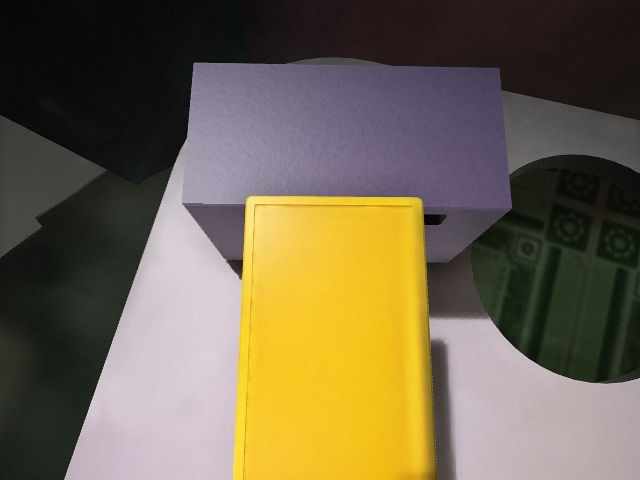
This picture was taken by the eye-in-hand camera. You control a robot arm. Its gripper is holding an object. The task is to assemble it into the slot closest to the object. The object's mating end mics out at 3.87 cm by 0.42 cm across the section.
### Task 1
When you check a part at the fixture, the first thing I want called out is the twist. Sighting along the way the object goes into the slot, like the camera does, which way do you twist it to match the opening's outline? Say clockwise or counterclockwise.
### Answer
clockwise
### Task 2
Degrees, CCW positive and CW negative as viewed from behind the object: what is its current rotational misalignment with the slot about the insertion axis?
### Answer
3°
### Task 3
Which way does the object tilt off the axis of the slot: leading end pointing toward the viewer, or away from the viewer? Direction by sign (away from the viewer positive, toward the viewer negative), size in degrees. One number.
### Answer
-1
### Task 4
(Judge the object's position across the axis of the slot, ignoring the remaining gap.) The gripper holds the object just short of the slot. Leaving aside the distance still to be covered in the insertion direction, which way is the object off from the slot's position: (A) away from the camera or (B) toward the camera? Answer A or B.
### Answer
B
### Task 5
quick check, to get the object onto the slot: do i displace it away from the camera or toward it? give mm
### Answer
away from the camera, 22 mm
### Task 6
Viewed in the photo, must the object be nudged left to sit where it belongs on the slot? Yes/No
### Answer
No
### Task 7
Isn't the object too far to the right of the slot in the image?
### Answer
No
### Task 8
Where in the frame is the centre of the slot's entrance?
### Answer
(360, 218)
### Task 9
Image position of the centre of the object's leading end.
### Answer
(333, 197)
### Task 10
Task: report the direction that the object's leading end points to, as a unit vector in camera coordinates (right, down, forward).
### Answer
[0.01, -0.97, 0.25]
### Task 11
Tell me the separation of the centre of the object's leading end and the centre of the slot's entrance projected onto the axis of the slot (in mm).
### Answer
2
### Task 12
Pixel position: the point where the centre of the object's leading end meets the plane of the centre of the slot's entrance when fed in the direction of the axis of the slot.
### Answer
(333, 188)
